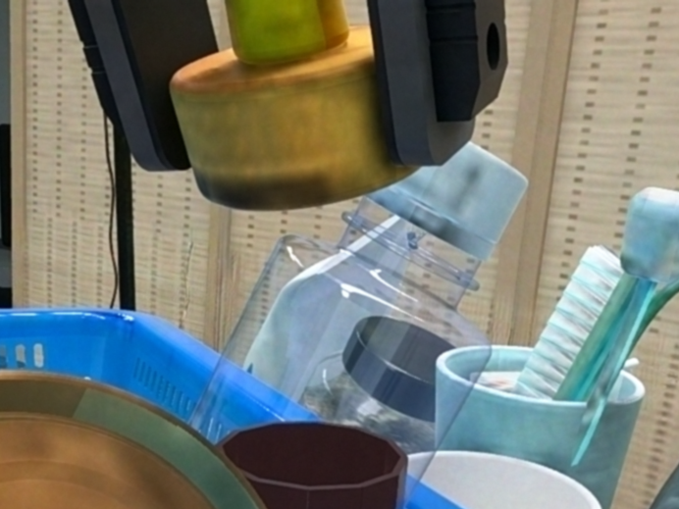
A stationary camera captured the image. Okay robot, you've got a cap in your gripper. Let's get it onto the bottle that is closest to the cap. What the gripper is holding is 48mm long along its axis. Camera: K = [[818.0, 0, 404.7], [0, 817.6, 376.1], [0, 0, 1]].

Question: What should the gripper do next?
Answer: Swing the cap's tail end 14.8° right and 16.2° farther from the camera, pivoting on its leading end. Shift the cap 2 mm right and 4 mm closer to the camera. Then slide it straight on.
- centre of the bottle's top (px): (312, 451)
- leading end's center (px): (318, 169)
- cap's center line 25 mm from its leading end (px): (286, 13)
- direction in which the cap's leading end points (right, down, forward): [0.15, 0.84, 0.53]

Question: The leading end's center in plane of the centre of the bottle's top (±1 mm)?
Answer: no
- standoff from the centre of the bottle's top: 50 mm
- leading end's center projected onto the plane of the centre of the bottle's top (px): (301, 442)
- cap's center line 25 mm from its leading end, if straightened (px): (327, 12)
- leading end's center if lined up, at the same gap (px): (330, 170)
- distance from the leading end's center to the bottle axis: 5 mm
